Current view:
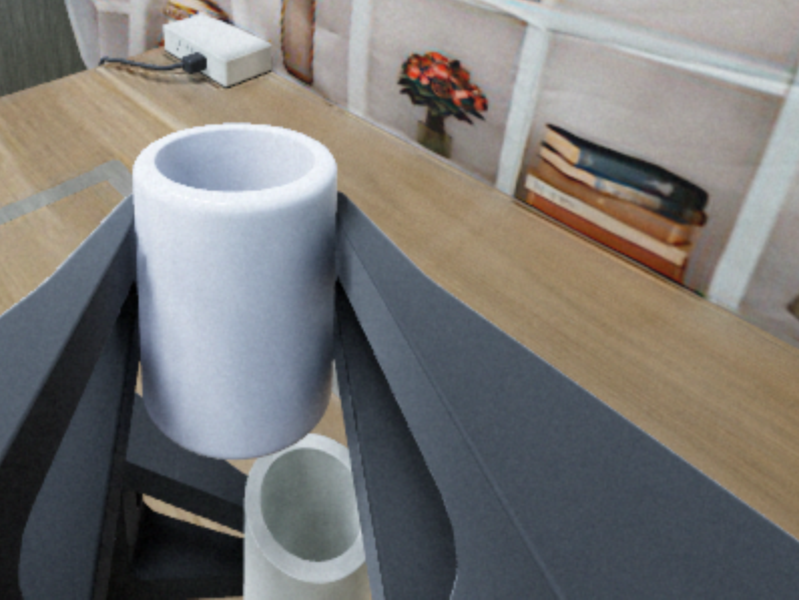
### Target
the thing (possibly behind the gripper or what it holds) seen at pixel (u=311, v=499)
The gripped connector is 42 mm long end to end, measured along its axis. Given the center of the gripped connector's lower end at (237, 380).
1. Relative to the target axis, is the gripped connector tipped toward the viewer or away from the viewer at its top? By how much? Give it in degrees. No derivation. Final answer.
12 degrees away
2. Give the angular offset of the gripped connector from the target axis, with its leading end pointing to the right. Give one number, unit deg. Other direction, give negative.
1
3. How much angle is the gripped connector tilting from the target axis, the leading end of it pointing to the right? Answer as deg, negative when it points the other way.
1
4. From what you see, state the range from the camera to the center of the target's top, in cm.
15.1 cm
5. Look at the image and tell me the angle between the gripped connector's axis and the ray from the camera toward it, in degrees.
49
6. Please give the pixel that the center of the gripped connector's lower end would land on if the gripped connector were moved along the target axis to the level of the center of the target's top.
(237, 488)
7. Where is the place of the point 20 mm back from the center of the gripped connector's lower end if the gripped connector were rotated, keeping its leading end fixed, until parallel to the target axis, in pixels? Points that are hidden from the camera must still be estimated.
(236, 295)
